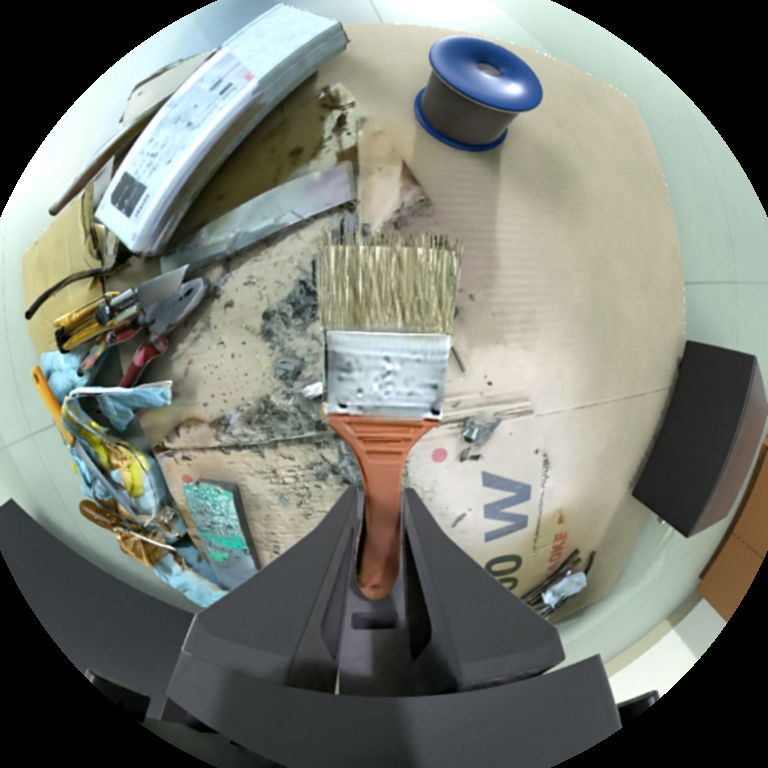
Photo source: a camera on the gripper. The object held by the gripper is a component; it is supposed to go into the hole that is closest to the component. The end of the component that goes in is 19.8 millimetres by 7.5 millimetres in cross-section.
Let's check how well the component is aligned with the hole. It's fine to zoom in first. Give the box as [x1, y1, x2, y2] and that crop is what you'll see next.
[240, 450, 440, 650]
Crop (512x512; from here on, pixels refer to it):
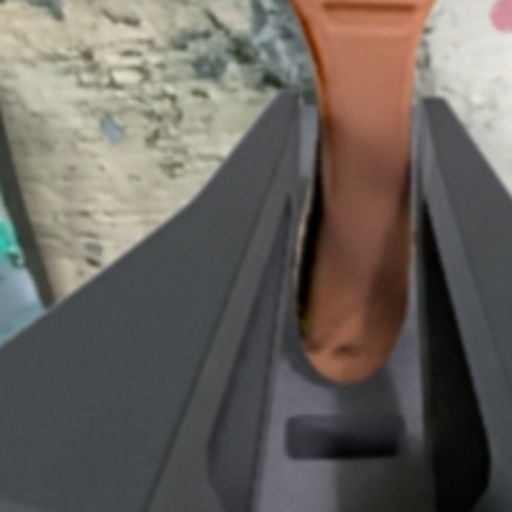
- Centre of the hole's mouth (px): (346, 436)
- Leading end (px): (347, 372)
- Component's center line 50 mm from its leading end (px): (355, 195)
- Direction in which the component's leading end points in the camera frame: [-0.04, 0.97, 0.24]
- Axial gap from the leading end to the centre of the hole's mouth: 5.6 mm
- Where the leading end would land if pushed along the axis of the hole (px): (346, 386)
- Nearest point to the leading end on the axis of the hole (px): (346, 423)
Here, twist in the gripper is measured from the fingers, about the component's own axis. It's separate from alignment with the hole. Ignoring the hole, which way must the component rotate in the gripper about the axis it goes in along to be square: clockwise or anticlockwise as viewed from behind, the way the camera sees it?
clockwise
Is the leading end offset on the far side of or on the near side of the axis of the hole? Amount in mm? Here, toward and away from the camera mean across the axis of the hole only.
Far side, 12.5 mm
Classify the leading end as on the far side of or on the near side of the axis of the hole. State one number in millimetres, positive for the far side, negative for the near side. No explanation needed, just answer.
12.5
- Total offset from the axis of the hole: 12.5 mm
